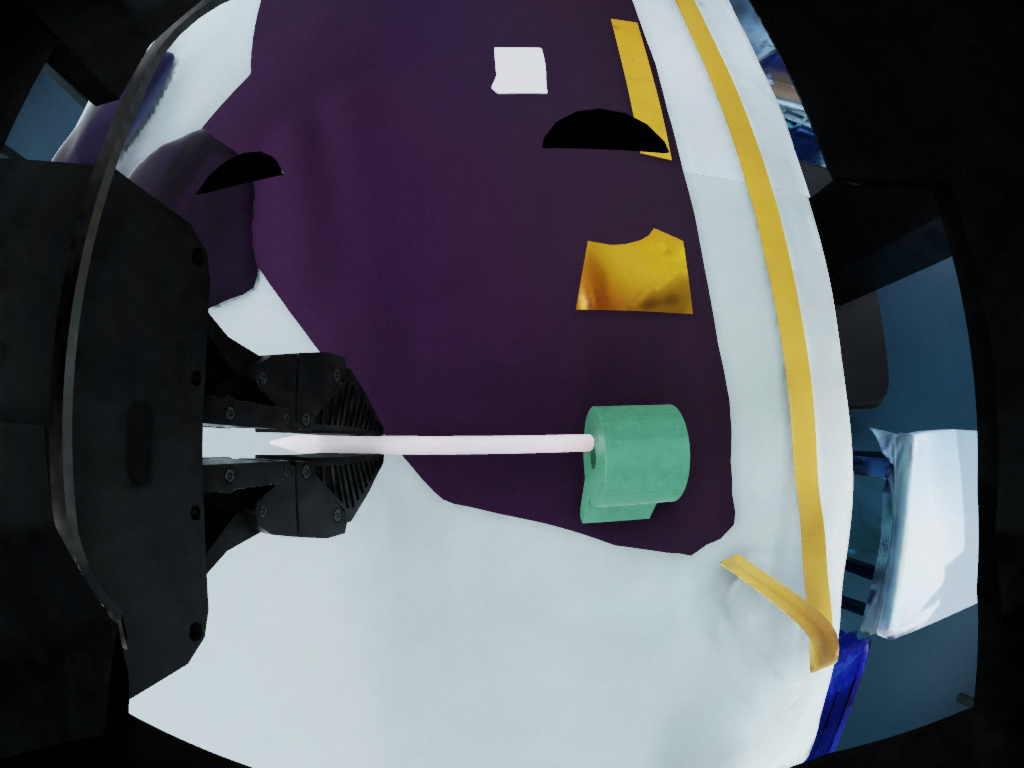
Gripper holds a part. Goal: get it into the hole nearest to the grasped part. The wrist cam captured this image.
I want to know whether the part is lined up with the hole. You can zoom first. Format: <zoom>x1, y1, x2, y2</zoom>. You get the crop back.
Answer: <zoom>510, 390, 610, 490</zoom>
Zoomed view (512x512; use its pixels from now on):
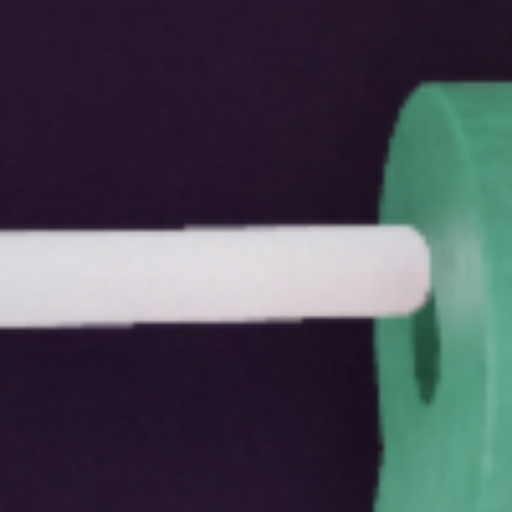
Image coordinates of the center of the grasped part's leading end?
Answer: [417, 269]
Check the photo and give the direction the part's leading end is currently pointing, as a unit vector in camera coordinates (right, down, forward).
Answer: [0.98, 0.01, 0.19]
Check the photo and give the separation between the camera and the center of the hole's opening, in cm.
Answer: 22.3 cm
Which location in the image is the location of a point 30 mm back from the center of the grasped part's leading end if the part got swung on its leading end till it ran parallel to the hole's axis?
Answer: [106, 277]
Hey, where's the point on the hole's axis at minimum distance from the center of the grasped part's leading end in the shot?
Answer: [415, 342]
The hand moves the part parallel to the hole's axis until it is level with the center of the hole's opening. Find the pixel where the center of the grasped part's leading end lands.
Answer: [427, 268]
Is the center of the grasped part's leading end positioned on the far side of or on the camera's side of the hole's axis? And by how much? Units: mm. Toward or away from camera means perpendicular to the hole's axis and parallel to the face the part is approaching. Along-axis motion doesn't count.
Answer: Unclear from this view: somewhere between 7 mm to the camera's side and 4 mm to the far side. A closer look or another angle would help.
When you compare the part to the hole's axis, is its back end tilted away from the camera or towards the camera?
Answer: towards
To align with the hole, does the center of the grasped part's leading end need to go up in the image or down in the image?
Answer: down
